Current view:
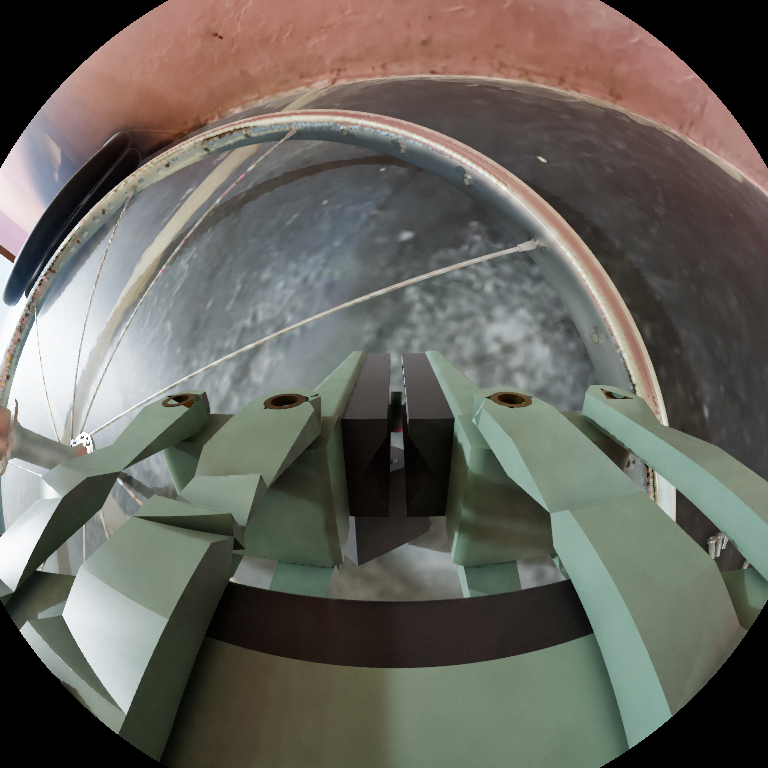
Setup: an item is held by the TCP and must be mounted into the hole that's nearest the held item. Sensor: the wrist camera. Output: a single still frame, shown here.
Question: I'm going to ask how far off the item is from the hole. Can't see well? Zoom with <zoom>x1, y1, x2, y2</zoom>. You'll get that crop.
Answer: <zoom>340, 370, 460, 490</zoom>
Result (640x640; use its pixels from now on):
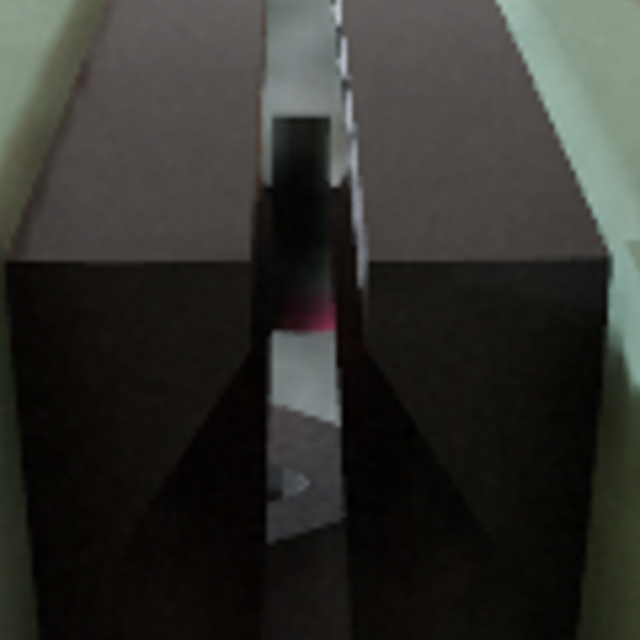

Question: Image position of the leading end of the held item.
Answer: (299, 331)

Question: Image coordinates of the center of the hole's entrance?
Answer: (248, 483)

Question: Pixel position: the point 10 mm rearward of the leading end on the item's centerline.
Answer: (300, 171)

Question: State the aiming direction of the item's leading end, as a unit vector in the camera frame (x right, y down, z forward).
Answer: [0.00, 1.00, -0.02]

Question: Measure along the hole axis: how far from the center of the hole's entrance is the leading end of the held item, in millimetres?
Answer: 8 mm

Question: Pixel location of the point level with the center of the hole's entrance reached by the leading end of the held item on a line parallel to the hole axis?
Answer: (300, 446)

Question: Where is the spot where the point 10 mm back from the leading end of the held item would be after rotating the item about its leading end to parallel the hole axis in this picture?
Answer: (298, 173)

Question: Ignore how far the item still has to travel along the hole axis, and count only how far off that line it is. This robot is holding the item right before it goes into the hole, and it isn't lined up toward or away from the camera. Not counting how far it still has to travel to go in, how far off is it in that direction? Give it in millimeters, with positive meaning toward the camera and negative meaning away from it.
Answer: -7 mm

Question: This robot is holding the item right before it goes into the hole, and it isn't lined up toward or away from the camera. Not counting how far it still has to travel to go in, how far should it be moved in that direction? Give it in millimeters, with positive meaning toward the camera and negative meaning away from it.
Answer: +7 mm

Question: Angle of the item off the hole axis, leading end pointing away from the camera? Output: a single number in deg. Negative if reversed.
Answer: -7

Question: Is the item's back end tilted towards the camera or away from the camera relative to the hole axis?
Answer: Away

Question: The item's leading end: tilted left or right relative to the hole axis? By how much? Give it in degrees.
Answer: 1° left

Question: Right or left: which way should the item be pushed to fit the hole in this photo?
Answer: It should be pushed to the left.

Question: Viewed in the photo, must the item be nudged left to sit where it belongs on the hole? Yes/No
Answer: Yes
